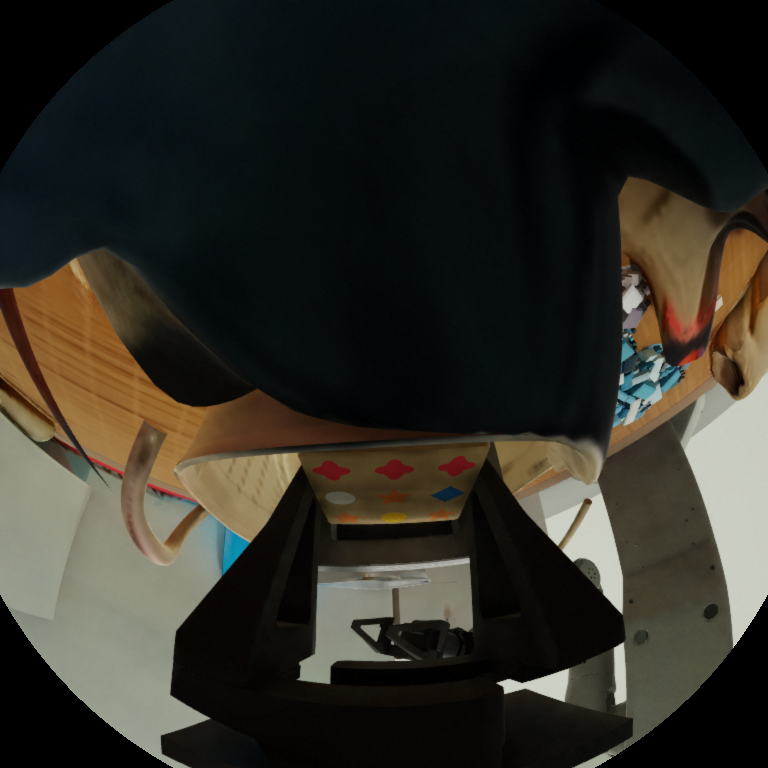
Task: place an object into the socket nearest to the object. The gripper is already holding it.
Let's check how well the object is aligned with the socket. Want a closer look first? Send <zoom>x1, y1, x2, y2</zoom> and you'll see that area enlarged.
<zoom>260, 370, 490, 600</zoom>
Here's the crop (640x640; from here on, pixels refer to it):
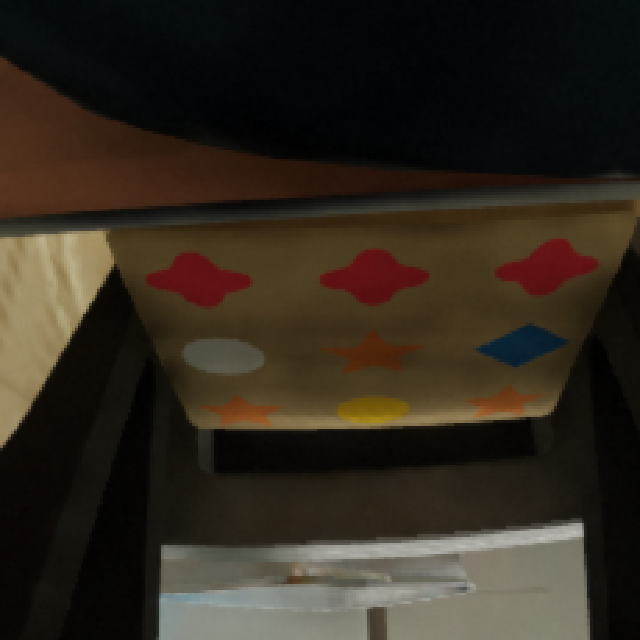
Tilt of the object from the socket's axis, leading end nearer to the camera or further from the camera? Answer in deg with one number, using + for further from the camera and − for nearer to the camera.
-7
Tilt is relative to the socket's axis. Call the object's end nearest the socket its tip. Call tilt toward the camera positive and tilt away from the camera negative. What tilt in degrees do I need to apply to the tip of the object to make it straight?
-7°
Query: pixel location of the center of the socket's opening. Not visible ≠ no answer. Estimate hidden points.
(367, 307)
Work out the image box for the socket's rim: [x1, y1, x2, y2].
[196, 157, 555, 473]
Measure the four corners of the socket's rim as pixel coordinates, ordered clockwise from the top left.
(208, 173), (508, 157), (555, 453), (196, 473)
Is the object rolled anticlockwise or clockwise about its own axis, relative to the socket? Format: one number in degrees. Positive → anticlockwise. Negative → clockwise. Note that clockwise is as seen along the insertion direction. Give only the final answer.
-1
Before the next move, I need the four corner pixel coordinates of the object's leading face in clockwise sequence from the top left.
(216, 157), (505, 148), (551, 418), (191, 431)
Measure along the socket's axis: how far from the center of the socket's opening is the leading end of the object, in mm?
5.3 mm
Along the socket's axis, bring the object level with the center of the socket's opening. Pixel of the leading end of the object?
(366, 291)
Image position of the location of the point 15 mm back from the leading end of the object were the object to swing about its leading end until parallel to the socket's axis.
(365, 239)
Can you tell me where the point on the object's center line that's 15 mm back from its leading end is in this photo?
(366, 229)
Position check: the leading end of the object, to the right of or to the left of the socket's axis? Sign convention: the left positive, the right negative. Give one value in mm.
0.0
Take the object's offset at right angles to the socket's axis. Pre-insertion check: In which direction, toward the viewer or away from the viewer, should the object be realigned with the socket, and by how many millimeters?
Toward the viewer, 3.1 mm
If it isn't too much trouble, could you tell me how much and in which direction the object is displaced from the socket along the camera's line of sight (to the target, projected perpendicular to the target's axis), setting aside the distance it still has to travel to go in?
3.1 mm away from the camera
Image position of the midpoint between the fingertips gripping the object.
(367, 251)
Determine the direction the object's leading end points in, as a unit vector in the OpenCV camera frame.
[0.02, 0.74, 0.68]
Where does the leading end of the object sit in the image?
(366, 278)
